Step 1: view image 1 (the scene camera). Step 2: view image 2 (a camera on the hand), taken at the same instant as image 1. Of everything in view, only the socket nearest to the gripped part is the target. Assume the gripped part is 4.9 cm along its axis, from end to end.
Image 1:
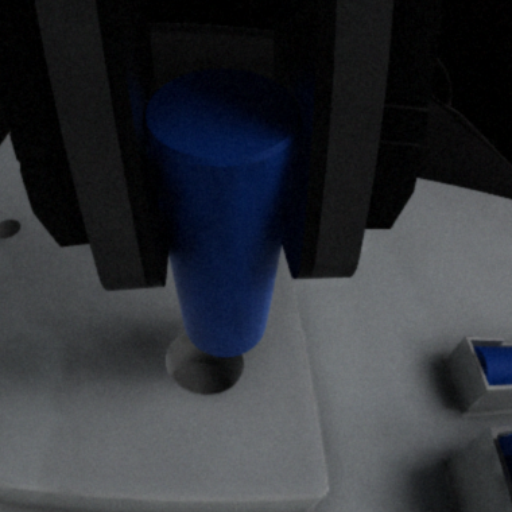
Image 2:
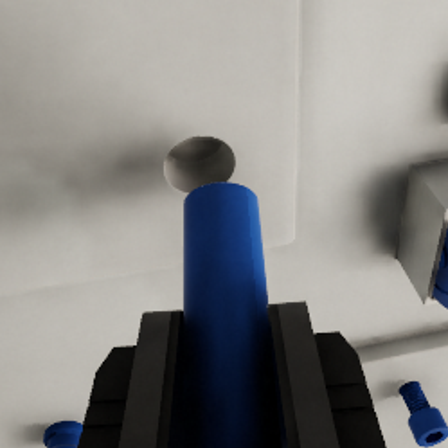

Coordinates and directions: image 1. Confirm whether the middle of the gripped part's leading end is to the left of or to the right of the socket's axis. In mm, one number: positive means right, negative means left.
3

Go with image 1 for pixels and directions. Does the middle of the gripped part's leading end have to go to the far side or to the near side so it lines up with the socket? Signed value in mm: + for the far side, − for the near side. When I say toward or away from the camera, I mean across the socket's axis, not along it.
-1

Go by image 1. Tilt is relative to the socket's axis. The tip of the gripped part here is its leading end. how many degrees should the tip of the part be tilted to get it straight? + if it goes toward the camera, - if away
+16.1°

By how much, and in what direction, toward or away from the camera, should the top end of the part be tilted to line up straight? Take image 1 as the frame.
16.1° away from the camera

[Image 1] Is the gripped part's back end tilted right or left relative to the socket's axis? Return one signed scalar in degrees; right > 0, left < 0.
-5.2

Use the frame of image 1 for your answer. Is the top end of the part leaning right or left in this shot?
Left.
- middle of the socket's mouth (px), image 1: (204, 360)
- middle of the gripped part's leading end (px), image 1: (225, 319)
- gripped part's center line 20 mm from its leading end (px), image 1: (224, 263)
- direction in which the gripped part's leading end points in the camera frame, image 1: [0.05, 0.43, 0.90]
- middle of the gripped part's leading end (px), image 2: (220, 202)
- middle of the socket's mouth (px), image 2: (200, 166)
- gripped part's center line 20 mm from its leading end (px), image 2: (225, 289)
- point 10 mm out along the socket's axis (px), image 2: (206, 193)
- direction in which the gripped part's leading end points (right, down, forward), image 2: [-0.06, -0.75, 0.66]
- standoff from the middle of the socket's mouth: 14 mm
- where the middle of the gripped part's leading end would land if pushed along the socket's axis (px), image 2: (211, 164)
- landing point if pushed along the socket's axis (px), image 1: (217, 360)

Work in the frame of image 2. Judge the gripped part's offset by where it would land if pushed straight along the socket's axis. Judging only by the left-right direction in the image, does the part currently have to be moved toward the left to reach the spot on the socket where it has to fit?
Yes

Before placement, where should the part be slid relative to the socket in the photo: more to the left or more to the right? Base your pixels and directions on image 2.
It should be slid more to the left.
